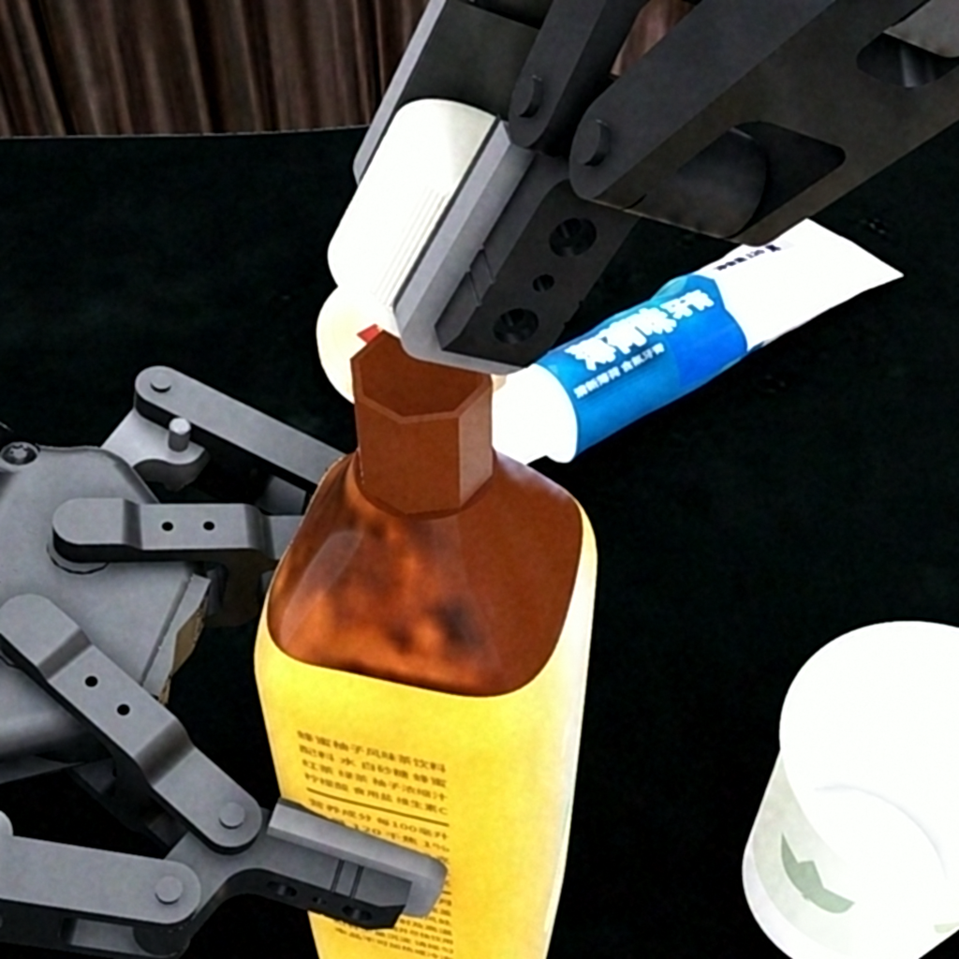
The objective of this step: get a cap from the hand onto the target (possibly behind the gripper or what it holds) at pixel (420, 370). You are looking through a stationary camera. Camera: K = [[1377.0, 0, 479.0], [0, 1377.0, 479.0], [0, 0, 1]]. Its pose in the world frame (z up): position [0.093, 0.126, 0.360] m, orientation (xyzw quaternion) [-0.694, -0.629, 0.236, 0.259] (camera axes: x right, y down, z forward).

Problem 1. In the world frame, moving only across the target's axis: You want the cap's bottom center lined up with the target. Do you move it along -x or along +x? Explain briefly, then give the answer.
Move right ≈ 0.3 mm, along [0.04, 1.00, 0.00]
Move to the far side ≈ -7.8 mm, along [-1.00, 0.04, 0.00]
x: 0.3 × 0.04 + -7.8 × -1.0 = 7.8 mm
=> +x

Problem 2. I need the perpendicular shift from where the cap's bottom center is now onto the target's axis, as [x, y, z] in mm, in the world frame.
[7.8, 0.1, 0.0]

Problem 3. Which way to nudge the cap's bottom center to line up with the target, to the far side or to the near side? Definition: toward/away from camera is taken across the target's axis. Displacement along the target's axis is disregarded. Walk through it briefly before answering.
Bottom at (414, 286), target at (420, 370)
Gap along the axis ≈ 10.7 mm
Pushed straight on, it lands at (416, 337)
Its miss has a component of 33.7 px to the far side
Scale that way ≈ 4.33 px/mm
Offset = 33.7 / 4.33 = 7.8 mm
=> Near side

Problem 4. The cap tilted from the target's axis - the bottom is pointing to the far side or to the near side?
Near side

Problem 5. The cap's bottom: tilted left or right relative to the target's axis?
Left

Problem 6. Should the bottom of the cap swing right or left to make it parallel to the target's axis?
Right

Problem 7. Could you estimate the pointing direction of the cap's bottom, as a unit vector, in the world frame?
[0.05, -0.46, -0.89]
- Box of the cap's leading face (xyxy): [327, 224, 496, 352]
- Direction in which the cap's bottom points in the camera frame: [-0.45, 0.65, 0.61]
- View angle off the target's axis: 46°
